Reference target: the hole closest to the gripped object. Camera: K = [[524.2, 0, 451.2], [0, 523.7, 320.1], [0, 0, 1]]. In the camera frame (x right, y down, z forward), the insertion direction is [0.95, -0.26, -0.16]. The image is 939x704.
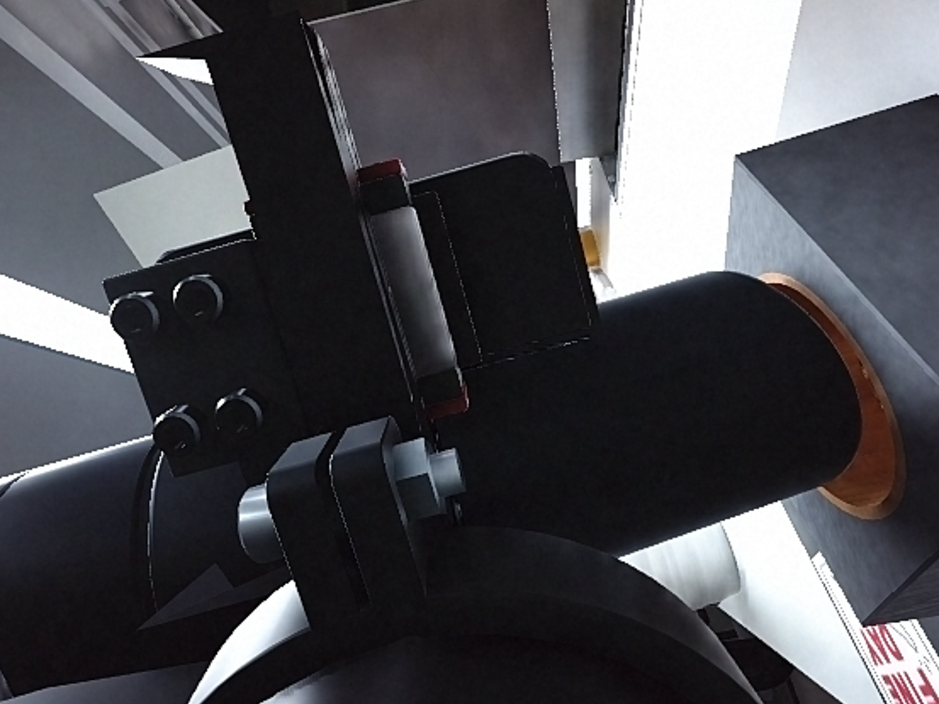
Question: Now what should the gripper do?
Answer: Swing the gripped object's rear end 5° toward the top of the picture and 15° further from the camera, pivoting on its leading end. Move the gripped object 7.9 mm toward the bottom of the picture and 5.5 mm further from the camera. Then slide it straight in.
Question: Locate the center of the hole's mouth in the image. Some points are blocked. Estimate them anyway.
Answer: (807, 391)
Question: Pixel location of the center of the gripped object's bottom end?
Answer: (760, 373)
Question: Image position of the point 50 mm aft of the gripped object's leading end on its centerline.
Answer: (598, 426)
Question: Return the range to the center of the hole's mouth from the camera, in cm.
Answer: 18.3 cm
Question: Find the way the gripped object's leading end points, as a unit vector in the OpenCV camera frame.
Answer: [0.95, -0.28, 0.12]
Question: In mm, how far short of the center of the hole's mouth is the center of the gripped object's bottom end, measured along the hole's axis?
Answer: 12.0 mm
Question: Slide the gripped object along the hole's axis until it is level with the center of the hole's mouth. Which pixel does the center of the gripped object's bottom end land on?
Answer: (805, 362)
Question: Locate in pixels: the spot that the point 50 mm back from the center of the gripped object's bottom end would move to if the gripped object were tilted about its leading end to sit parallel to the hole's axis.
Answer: (585, 414)
